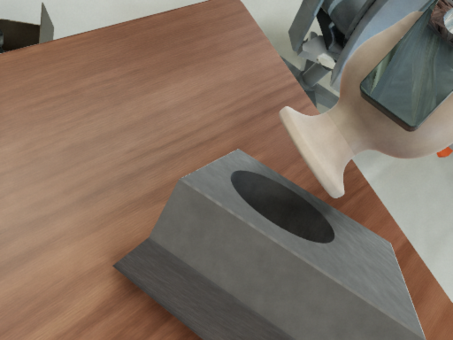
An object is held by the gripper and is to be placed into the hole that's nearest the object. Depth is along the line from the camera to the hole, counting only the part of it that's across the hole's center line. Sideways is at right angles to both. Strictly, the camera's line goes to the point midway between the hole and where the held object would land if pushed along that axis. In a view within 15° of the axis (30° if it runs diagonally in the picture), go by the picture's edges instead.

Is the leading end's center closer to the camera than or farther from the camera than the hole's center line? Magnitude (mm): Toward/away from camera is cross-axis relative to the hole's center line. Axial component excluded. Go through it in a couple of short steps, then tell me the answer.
Leading end at x=306, y=155, hole at x=282, y=203
Gap along the axis ≈ 17.9 mm
Pushed straight in, it lands at x=282, y=191
Its miss has a component of 10.0 px farther from the camera
Scale that way ≈ 0.75 px/mm
Offset = 10.0 / 0.75 = 13.3 mm
Final answer: 13.3 mm farther

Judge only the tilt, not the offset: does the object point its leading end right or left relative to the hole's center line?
left
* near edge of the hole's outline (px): x=271, y=222
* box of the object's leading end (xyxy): [277, 112, 334, 199]
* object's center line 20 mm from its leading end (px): x=351, y=127
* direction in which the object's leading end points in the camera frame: [-0.80, 0.53, 0.28]
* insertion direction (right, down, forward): [-0.47, 0.83, 0.31]
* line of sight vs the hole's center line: 72°
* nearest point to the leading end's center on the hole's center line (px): x=308, y=163
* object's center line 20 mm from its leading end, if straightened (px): x=334, y=111
